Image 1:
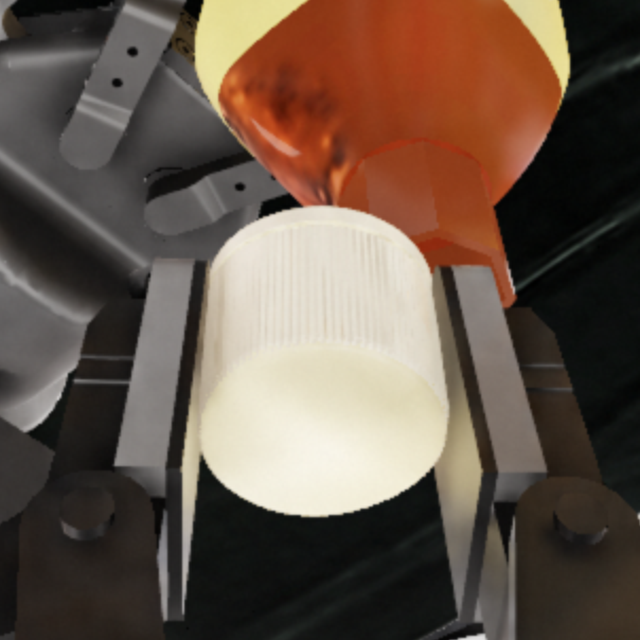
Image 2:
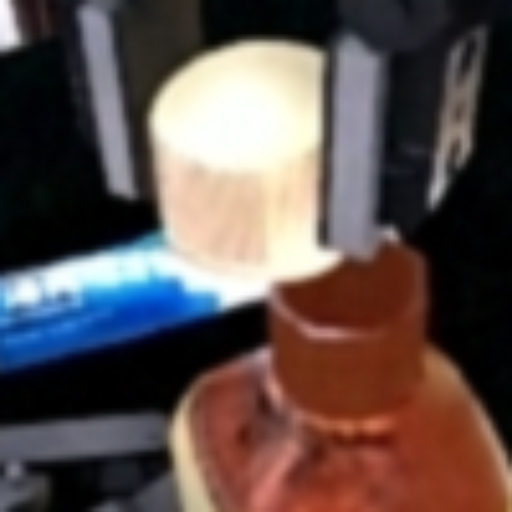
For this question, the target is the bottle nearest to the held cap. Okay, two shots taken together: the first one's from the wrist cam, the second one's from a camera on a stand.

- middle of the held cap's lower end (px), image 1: (321,292)
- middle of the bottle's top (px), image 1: (430,297)
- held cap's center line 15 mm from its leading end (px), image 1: (323,373)
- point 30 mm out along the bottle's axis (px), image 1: (459,470)
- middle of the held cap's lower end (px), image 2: (261,220)
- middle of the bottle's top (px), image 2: (345,280)
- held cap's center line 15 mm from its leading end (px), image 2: (256,151)
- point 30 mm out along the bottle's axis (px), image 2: (349,137)
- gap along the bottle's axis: 3.8 mm
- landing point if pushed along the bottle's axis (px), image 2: (262,235)
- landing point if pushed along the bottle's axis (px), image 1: (320,273)
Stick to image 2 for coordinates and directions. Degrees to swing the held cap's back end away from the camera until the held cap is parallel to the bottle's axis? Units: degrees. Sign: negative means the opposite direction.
-1
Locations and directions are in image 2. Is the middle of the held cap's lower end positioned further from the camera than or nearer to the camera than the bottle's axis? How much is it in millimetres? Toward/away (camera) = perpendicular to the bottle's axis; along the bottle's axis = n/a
10.5 mm further
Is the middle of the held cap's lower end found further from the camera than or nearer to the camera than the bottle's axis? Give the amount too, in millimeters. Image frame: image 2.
10.5 mm further
